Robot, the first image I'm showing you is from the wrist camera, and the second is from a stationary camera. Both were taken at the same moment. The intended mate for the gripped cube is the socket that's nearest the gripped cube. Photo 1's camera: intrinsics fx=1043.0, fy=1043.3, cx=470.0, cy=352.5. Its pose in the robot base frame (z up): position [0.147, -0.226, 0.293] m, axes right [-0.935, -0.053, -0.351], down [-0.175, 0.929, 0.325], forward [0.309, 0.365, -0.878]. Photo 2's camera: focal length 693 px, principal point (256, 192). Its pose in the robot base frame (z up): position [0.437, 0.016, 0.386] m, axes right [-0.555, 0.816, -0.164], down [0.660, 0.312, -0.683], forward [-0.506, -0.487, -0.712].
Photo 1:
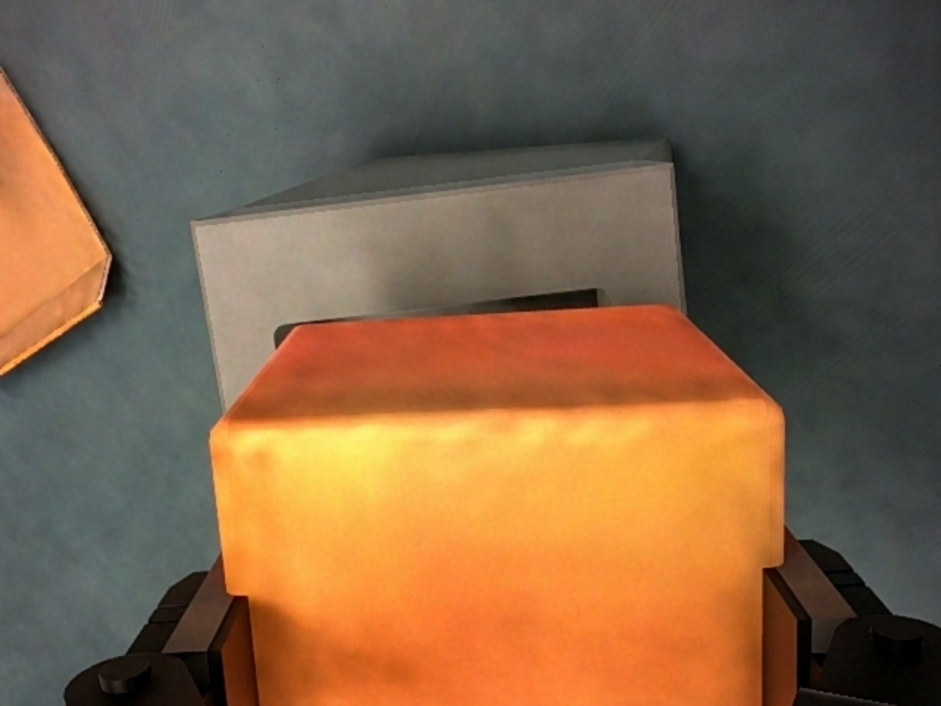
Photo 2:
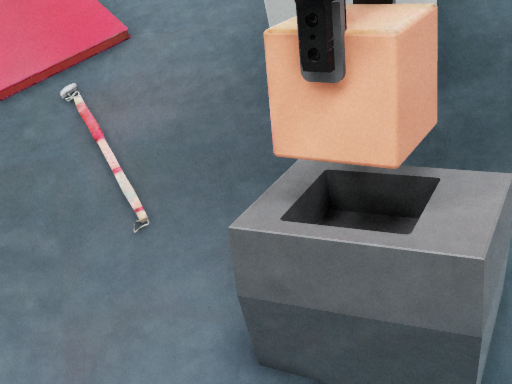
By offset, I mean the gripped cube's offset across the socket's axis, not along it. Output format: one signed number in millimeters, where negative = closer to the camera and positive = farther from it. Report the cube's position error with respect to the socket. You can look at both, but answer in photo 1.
-4
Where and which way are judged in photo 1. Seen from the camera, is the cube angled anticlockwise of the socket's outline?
No
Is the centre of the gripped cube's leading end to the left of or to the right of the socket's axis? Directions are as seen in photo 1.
Right
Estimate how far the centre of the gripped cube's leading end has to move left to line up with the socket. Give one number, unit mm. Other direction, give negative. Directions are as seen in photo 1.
7
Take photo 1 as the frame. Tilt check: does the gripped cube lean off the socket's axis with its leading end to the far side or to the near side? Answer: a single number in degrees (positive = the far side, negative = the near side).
-1
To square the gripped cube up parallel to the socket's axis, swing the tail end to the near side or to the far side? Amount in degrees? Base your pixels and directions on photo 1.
1° to the near side
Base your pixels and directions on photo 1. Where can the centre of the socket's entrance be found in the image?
(461, 465)
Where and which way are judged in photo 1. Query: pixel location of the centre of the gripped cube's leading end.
(495, 492)
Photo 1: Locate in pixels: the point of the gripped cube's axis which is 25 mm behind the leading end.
(499, 544)
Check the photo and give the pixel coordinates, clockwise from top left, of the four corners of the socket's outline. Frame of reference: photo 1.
(271, 325), (611, 285), (640, 597), (321, 632)
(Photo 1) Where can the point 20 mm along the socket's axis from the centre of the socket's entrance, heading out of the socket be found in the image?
(460, 495)
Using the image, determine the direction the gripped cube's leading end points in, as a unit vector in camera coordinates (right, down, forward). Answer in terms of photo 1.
[0.00, -0.21, 0.98]
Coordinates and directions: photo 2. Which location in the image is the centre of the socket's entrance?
(362, 198)
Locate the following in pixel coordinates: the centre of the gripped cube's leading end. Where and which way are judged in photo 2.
(357, 140)
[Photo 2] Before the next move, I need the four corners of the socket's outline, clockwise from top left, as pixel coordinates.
(325, 169), (441, 178), (409, 235), (278, 220)
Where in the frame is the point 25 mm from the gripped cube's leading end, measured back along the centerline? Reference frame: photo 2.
(355, 95)
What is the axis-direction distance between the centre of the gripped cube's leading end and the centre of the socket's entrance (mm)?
31
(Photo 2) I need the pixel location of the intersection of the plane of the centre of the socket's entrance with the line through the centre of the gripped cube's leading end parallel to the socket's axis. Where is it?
(360, 192)
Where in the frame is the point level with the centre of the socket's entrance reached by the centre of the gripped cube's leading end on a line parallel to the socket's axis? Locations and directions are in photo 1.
(491, 444)
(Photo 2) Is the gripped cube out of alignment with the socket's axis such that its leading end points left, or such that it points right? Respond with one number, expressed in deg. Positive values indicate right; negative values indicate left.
-1
